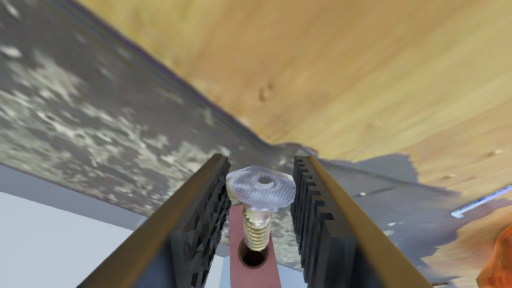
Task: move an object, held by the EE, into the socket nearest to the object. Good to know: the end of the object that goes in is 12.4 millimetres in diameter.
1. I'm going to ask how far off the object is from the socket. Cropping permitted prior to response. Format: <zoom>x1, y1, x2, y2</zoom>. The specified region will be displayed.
<zoom>210, 178, 320, 288</zoom>
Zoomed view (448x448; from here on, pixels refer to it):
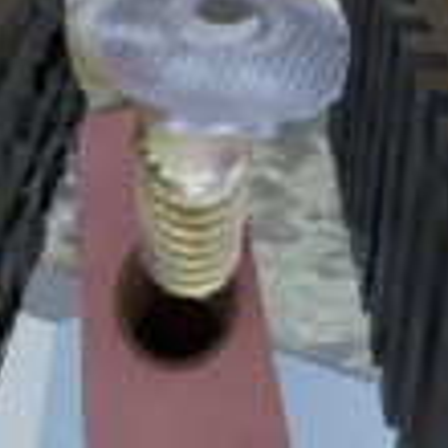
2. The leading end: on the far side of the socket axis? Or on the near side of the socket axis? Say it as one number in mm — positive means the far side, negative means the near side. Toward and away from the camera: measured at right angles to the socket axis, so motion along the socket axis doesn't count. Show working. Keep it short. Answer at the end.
Leading end at (190, 246), socket at (176, 295)
Gap along the axis ≈ 22.6 mm
Pushed straight in, it lands at (191, 307)
Its miss has a component of 12.4 px to the near side
Scale that way ≈ 7.65 px/mm
Offset = 12.4 / 7.65 = 1.6 mm
Answer: -1.6
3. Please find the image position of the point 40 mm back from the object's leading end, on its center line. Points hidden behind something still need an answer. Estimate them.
(193, 64)
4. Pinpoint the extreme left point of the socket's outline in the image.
(121, 297)
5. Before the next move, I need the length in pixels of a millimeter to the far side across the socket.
7.6
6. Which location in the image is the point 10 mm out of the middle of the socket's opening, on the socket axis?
(175, 270)
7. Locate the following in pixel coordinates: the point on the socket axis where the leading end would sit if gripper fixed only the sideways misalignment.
(173, 233)
